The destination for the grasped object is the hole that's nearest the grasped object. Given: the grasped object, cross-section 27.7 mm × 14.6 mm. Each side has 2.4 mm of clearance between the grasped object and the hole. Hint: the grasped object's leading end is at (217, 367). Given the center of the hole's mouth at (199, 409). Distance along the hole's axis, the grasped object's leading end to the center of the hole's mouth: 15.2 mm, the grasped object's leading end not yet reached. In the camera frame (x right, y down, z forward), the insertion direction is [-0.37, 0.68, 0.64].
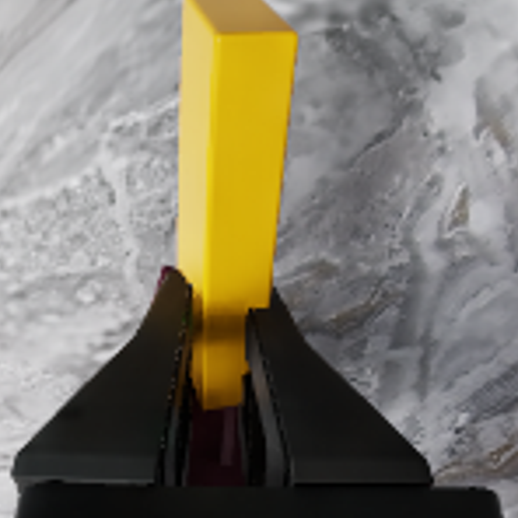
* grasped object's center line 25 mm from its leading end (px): (221, 287)
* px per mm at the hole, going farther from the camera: 2.8
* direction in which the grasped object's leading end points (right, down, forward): [-0.11, 0.71, 0.70]
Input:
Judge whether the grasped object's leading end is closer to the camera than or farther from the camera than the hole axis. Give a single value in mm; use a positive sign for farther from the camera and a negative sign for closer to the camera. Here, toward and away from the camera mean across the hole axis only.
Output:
0.6
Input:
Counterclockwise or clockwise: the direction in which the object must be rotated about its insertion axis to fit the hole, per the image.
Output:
clockwise
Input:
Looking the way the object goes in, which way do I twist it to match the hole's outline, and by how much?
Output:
Clockwise, 18.4°
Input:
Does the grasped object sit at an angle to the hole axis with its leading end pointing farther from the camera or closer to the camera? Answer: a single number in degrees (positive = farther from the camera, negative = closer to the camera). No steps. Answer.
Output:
4.0
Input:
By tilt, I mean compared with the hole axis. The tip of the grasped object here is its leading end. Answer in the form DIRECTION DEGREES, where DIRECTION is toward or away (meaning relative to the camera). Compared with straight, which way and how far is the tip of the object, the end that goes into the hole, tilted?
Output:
away 4.0
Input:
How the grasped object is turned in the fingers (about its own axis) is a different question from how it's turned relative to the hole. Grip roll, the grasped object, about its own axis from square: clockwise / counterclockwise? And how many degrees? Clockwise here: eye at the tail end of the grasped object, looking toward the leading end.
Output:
14.8° counterclockwise
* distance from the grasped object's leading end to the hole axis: 0.7 mm
